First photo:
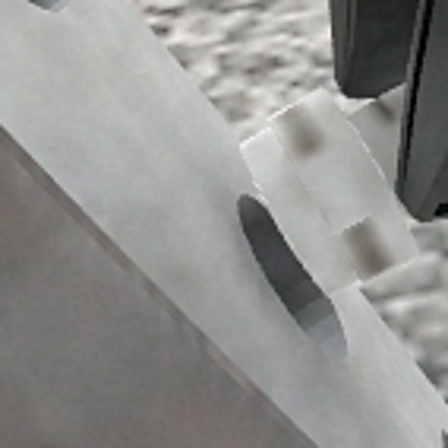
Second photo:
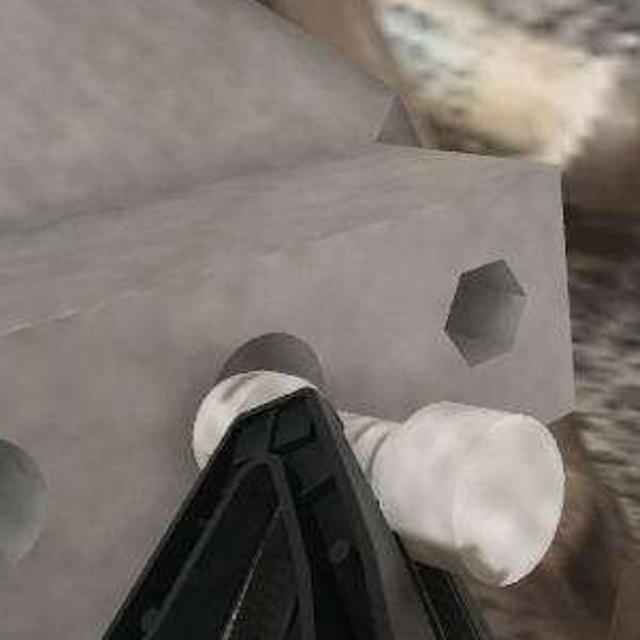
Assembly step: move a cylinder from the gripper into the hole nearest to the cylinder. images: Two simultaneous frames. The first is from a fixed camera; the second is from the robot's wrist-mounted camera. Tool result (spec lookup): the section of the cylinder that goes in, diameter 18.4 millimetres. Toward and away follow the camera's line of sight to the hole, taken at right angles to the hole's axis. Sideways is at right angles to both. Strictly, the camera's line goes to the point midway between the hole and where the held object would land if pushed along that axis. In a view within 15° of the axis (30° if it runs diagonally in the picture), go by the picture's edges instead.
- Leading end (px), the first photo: (280, 223)
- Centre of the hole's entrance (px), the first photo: (295, 276)
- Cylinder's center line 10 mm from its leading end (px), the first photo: (370, 171)
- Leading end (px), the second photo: (240, 430)
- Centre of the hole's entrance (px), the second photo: (269, 397)
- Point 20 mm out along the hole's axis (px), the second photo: (346, 434)
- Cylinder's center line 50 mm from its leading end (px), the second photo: (498, 496)
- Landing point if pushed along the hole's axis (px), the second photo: (230, 425)
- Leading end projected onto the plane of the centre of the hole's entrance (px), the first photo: (256, 239)
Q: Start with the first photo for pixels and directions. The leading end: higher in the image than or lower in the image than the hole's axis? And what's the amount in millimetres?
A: Higher, 5 mm
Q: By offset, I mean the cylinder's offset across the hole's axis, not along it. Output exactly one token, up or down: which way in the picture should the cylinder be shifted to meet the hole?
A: down
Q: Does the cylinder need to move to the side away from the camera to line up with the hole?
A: Yes
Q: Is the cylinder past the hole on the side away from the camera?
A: No
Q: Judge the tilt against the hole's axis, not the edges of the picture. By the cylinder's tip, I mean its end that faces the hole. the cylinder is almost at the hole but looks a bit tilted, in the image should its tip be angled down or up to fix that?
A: its tip should be angled down.
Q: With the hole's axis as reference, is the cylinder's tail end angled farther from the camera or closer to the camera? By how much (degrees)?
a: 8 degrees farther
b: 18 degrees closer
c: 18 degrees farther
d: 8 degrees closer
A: a
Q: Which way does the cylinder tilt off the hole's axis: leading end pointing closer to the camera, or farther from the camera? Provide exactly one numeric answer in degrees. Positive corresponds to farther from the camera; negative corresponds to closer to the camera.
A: -8
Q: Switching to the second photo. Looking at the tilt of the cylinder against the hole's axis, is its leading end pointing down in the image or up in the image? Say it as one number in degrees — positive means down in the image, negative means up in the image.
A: 8
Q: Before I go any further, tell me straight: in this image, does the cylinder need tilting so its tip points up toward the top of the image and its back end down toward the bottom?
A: Yes
